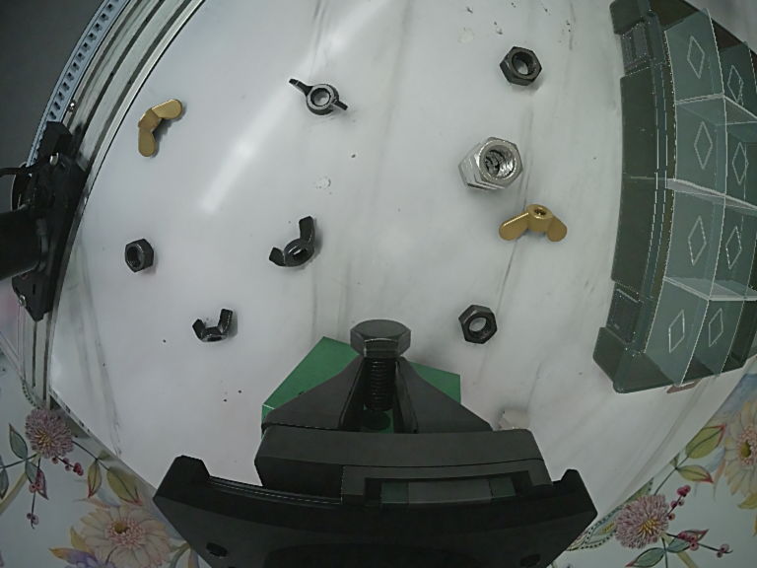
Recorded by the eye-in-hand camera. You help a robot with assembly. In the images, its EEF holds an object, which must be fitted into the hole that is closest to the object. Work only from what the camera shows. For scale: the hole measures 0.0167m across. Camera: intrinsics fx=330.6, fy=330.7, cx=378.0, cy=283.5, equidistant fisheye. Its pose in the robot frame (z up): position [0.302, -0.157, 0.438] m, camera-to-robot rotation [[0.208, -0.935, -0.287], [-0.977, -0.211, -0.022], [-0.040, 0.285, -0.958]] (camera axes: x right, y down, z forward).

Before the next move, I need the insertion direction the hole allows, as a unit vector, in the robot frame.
[-1.00, 0.00, 0.00]
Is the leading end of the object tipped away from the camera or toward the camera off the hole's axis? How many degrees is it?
2 degrees toward
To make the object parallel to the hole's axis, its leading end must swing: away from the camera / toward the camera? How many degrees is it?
2 degrees away
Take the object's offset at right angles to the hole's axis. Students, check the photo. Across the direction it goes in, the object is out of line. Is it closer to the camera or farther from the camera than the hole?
Closer
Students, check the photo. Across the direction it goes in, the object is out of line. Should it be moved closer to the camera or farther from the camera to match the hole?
Farther
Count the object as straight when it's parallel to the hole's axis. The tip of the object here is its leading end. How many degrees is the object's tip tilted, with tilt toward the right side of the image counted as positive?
12°
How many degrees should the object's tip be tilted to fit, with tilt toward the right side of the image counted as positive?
-12°
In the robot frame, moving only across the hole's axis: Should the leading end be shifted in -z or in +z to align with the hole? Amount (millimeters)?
2 mm -z
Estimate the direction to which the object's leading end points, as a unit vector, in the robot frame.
[-0.98, -0.20, 0.06]
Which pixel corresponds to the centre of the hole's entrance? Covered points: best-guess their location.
(374, 419)
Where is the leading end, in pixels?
(379, 404)
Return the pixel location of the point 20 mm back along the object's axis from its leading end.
(380, 368)
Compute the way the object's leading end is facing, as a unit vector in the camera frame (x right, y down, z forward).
[-0.01, 0.97, 0.23]
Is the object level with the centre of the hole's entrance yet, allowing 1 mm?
No
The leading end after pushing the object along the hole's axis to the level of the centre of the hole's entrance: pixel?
(374, 422)
